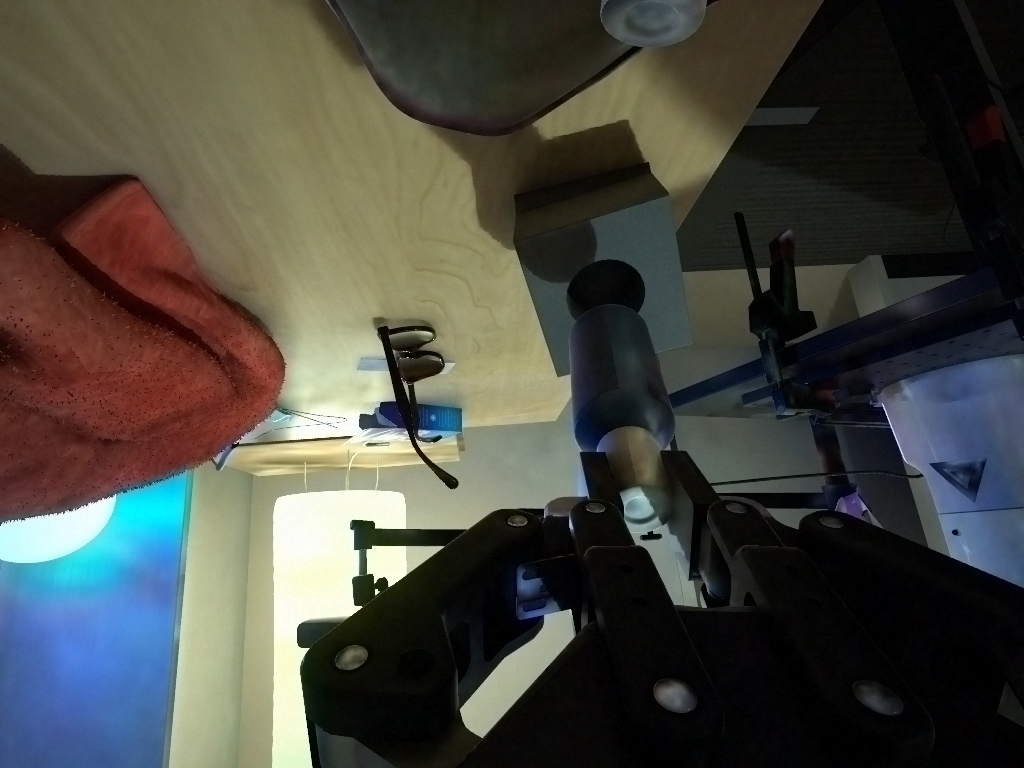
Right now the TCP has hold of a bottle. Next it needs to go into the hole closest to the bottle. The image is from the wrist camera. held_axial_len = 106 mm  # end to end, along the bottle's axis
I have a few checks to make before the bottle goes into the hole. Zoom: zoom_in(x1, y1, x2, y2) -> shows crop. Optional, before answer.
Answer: zoom_in(410, 250, 840, 680)
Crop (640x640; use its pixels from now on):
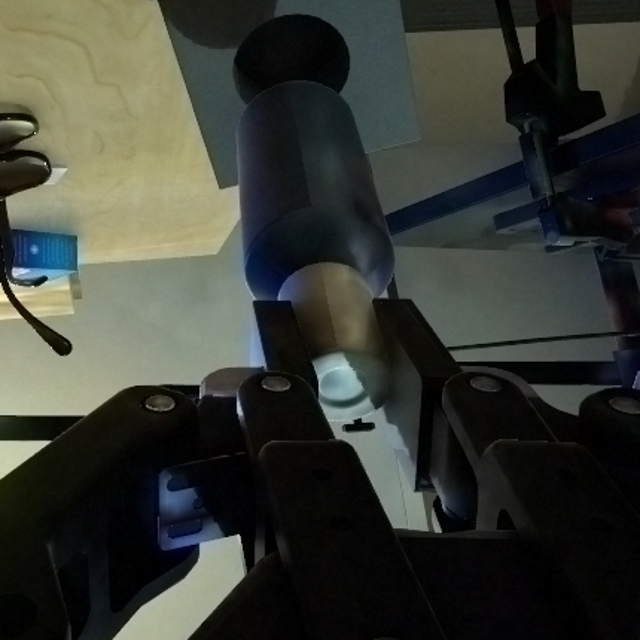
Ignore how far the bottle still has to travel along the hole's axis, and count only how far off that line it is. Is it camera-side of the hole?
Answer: No.
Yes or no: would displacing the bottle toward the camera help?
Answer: Yes
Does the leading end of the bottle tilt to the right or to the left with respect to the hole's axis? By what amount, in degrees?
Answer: right, 1°
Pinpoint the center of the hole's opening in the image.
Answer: x=290, y=68
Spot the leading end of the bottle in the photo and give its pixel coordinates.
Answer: x=294, y=129
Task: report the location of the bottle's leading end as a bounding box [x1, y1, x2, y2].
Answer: [237, 78, 352, 177]
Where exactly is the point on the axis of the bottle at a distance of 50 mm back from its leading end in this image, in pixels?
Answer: x=314, y=224
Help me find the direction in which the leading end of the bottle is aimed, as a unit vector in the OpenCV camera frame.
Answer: [0.05, -0.55, 0.83]
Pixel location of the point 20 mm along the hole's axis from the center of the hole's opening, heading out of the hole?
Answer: x=297, y=94
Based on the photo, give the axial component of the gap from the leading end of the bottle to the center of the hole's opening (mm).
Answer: 31.4 mm
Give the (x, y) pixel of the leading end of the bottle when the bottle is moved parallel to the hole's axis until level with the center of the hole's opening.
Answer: x=283, y=86
